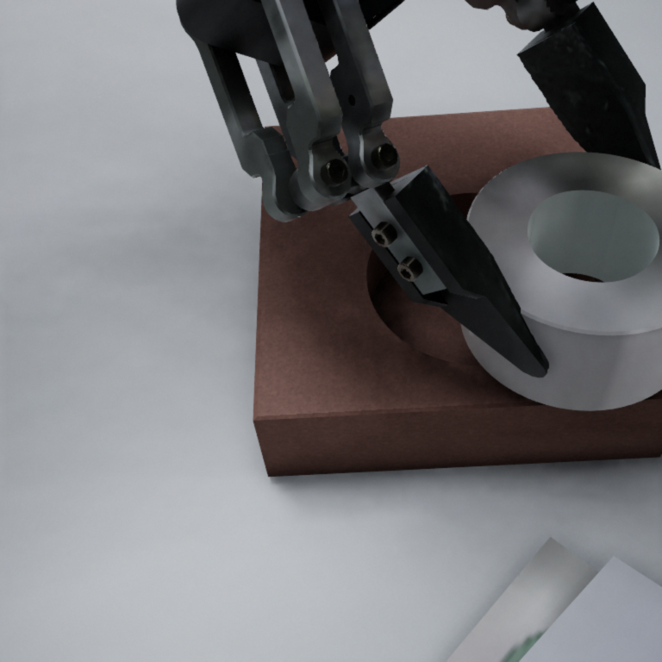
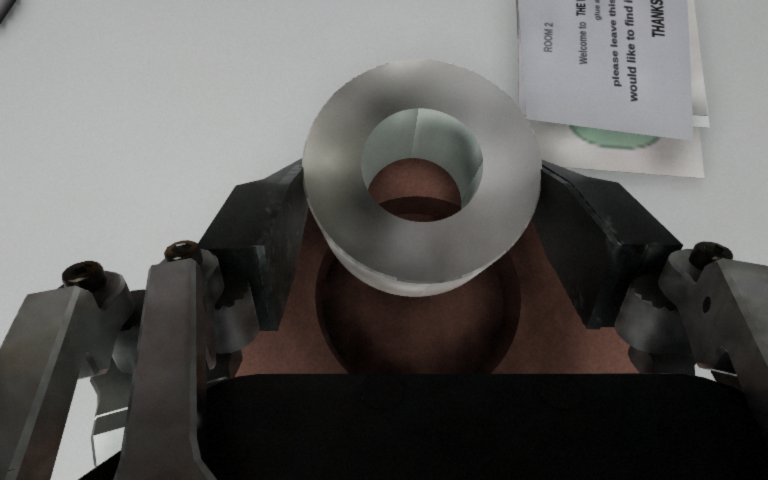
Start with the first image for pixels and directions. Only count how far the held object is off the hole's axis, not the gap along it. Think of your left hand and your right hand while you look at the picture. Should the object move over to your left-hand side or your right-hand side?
It should move over to the left-hand side.
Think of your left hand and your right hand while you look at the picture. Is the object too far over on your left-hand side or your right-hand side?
It's too far over on the right-hand side.
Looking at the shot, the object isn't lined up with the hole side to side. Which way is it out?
Right
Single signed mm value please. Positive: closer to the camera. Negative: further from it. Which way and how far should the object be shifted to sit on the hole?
-11.7
